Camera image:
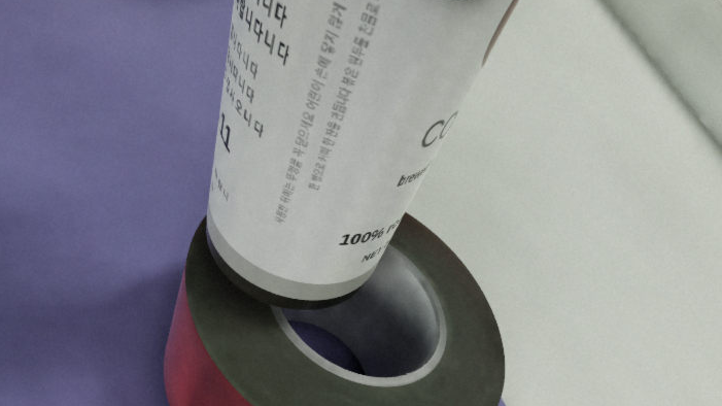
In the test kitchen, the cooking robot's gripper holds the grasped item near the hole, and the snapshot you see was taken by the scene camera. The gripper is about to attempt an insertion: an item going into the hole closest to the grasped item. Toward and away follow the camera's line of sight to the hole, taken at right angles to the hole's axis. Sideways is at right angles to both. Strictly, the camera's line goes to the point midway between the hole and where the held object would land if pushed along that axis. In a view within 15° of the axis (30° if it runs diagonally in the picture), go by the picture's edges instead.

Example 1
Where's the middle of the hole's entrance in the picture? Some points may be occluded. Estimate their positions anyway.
(361, 298)
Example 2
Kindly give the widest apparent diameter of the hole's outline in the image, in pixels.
178
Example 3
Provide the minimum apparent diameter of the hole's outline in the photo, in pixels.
123
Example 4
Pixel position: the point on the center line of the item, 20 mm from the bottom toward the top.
(329, 128)
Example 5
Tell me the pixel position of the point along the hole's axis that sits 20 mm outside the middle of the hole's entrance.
(430, 202)
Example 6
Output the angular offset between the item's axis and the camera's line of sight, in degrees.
44
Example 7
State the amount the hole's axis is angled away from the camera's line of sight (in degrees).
46
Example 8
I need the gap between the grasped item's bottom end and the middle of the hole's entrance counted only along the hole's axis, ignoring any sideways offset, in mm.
3.1
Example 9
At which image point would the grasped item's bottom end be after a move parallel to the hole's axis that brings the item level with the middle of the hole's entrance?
(283, 261)
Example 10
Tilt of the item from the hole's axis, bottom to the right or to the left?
Right
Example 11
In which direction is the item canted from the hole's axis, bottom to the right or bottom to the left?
Right
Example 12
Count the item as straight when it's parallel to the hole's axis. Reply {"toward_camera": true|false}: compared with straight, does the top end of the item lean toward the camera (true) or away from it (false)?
{"toward_camera": true}
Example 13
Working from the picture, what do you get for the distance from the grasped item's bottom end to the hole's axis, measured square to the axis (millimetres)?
12.8
